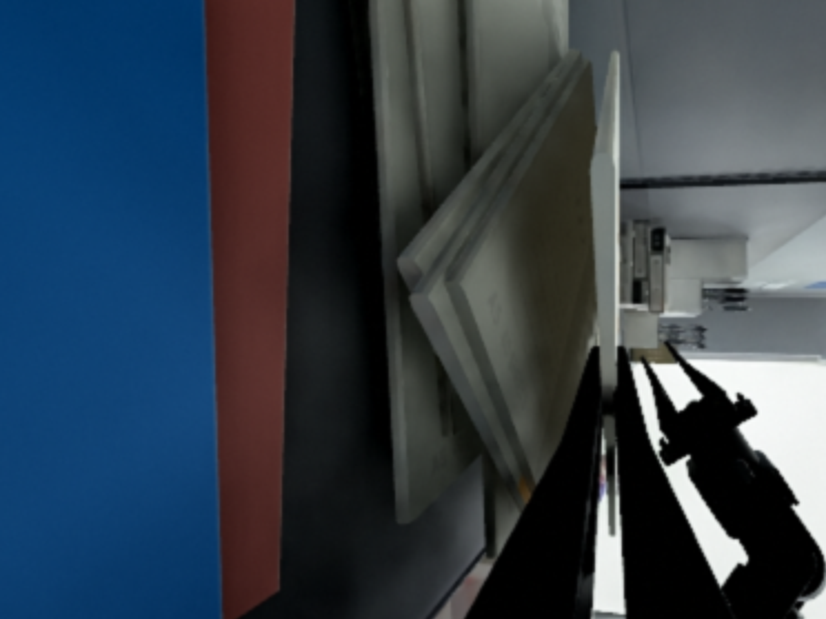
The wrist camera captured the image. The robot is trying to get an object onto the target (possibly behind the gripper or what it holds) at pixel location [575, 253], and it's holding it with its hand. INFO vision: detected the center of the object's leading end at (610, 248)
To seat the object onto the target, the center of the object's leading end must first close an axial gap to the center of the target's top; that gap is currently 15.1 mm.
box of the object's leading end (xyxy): [589, 51, 614, 536]
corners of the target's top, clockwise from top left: (591, 57), (606, 245), (554, 527), (460, 283)
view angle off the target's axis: 78.8°
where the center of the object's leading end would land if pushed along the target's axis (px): (577, 249)
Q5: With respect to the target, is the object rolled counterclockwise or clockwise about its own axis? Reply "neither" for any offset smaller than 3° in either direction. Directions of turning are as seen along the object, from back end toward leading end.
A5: clockwise
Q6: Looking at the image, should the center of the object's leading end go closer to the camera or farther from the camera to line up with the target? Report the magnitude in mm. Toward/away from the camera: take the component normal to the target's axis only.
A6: Hard to tell from this view: probably between 13.0 mm closer and 9.0 mm farther. I'd look again from closer, or from another side.
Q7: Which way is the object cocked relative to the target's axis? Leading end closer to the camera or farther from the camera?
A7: closer
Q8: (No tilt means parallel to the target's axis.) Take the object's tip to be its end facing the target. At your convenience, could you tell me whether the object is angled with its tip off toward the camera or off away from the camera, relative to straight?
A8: Toward
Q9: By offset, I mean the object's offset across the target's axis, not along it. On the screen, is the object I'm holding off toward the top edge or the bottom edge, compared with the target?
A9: top
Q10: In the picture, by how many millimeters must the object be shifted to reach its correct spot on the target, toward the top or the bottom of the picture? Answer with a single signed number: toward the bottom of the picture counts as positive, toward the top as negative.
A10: +2.1 mm
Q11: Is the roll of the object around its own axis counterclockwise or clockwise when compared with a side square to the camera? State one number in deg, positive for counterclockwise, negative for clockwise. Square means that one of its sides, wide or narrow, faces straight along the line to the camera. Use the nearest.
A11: 27.0
